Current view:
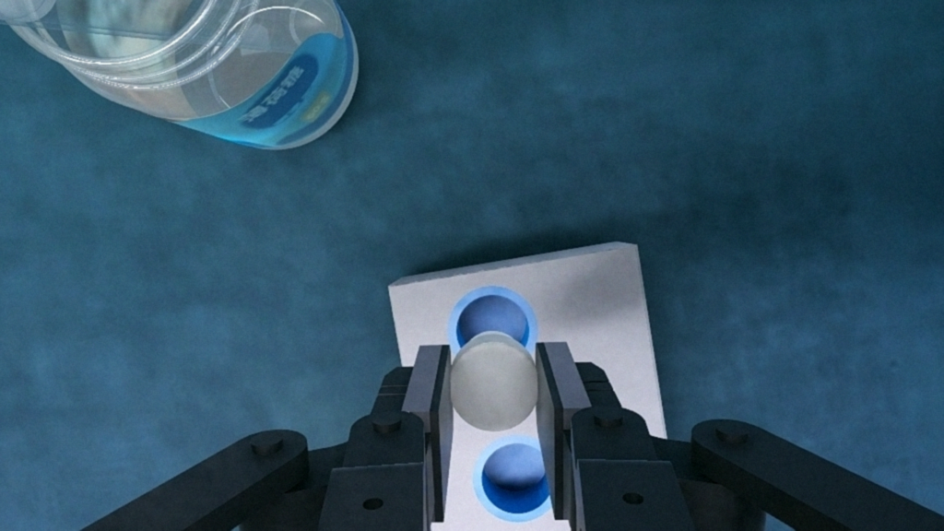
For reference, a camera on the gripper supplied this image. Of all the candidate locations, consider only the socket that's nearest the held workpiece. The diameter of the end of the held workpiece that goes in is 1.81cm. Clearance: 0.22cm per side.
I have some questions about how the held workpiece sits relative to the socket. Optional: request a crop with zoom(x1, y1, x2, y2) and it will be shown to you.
zoom(420, 250, 600, 430)
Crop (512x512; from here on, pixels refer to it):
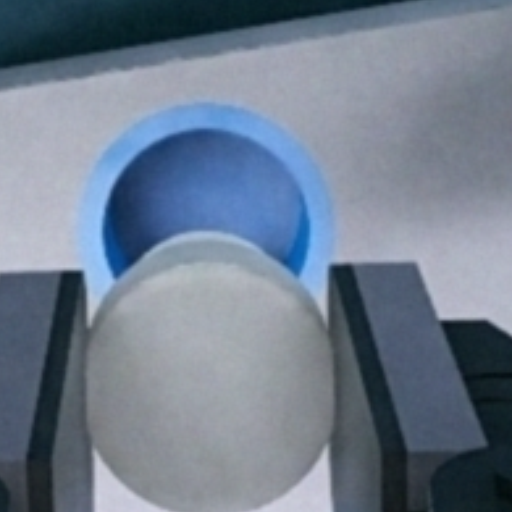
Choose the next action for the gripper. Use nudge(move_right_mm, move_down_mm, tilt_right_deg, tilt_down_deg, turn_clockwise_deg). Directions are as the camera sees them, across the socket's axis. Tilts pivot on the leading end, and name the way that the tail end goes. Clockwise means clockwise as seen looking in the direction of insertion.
nudge(0.2, -3.3, 0, 0, 0)
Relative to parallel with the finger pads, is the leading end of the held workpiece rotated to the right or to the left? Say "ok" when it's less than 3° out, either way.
ok
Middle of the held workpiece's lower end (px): (205, 316)
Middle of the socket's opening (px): (206, 231)
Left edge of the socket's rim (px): (102, 231)
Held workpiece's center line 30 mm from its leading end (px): (209, 392)
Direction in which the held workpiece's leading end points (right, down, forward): [0.02, -0.06, 1.00]
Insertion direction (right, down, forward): [0.02, -0.06, 1.00]
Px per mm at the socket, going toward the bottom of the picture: 9.1
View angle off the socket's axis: 9°
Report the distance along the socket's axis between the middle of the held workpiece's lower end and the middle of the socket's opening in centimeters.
Unclear when looking along the axis: probably 2.50 to 4.70 cm. A side view would settle it.
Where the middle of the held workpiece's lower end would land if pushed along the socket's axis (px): (204, 261)
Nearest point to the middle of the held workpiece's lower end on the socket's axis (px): (208, 281)
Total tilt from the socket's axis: 0°
